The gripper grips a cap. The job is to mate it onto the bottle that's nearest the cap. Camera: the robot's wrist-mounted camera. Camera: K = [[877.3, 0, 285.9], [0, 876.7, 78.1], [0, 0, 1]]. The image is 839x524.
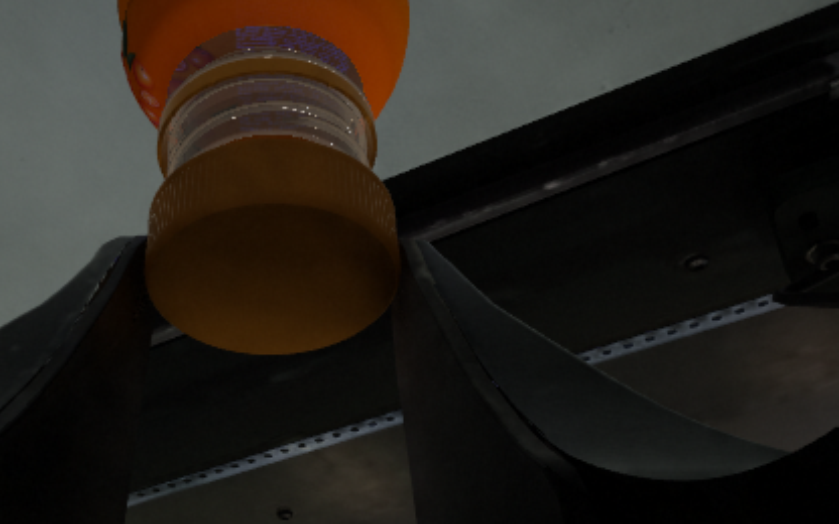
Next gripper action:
Move the cap 3.1 mm away from the camera. Then push it straight on.
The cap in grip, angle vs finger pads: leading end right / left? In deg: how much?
Left, 1.4°
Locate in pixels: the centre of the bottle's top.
(269, 200)
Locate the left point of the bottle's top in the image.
(170, 203)
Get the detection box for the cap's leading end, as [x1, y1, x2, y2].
[148, 137, 394, 299]
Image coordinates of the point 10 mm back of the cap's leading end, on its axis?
(272, 276)
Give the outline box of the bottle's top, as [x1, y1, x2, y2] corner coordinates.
[171, 130, 366, 260]
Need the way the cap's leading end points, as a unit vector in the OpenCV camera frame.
[-0.02, -0.65, 0.76]
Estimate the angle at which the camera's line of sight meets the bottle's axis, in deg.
48.4°
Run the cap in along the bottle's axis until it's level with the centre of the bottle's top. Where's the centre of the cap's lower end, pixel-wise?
(270, 187)
